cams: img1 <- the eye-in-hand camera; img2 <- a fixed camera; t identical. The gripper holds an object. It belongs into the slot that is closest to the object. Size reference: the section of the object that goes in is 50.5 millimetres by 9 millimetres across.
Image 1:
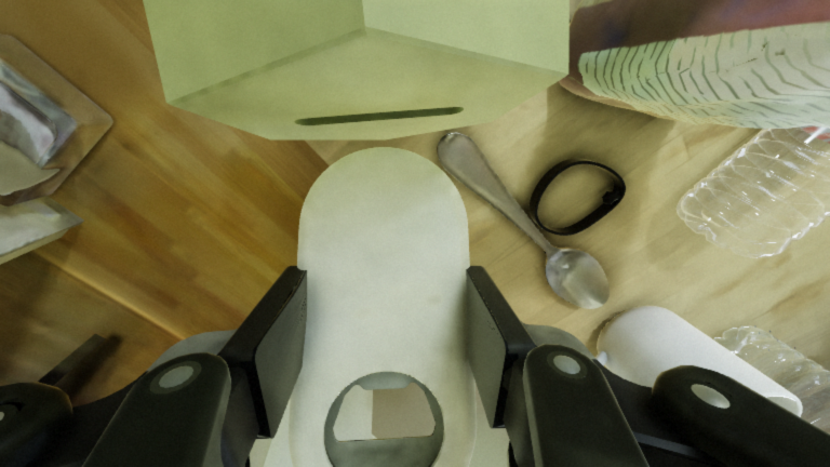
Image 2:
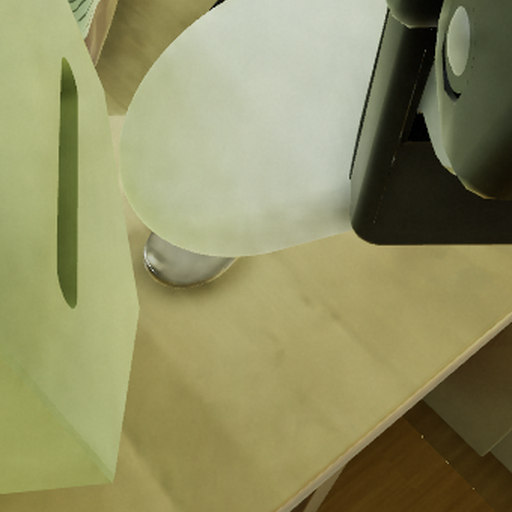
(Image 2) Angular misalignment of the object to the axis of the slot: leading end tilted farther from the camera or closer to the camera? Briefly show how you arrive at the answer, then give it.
If it were straight, the object would be seen about 80° from end-on
It's seen about 61° from end-on
Its rear end leans 80 - 61 = 19° closer to the camera, so its leading end points farther from the camera
=> Farther
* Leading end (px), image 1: [385, 149]
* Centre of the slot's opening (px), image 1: [380, 116]
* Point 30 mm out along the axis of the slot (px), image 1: [390, 212]
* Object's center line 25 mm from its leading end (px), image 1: [385, 226]
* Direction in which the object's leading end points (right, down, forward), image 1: [-0.02, -0.98, 0.18]
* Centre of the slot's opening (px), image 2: [68, 169]
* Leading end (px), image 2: [124, 158]
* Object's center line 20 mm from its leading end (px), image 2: [229, 116]
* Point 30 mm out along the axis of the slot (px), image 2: [243, 134]
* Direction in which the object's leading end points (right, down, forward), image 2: [-0.79, 0.31, 0.53]
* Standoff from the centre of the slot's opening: 9.7 mm
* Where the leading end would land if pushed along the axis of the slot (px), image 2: [69, 169]
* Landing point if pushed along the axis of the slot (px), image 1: [382, 116]
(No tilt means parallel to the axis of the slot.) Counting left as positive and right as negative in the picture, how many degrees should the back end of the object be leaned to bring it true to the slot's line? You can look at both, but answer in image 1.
-6°
